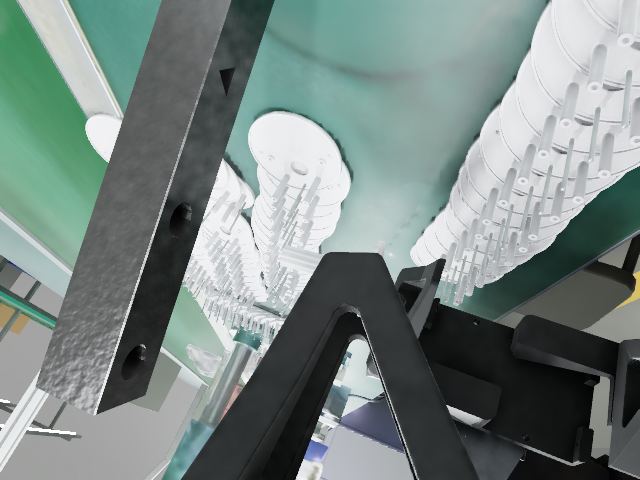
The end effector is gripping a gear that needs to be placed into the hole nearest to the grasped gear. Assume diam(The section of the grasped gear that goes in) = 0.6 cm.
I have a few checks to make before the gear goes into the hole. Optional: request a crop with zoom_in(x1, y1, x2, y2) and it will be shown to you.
zoom_in(160, 80, 400, 320)
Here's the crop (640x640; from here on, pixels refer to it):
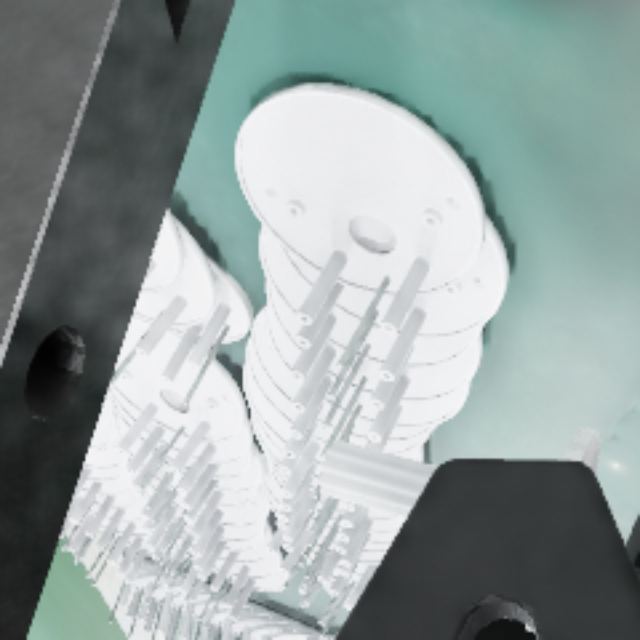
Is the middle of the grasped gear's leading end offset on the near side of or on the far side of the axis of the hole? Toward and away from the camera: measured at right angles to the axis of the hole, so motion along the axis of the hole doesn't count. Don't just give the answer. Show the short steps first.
Leading end at (330, 467), hole at (55, 373)
Gap along the axis ≈ 35.7 mm
Pushed straight in, it lands at (41, 368)
Its miss has a component of 15.2 px to the near side
Scale that way ≈ 4.76 px/mm
Offset = 15.2 / 4.76 = 3.2 mm
So: Near side
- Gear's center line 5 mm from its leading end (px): (375, 479)
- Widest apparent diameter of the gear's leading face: 57 px
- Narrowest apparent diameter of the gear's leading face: 18 px
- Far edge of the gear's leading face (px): (338, 469)
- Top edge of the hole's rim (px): (72, 326)
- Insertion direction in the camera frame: [-0.92, -0.30, 0.25]
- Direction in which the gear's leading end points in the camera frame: [-0.94, -0.24, 0.25]
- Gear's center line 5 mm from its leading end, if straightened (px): (374, 481)
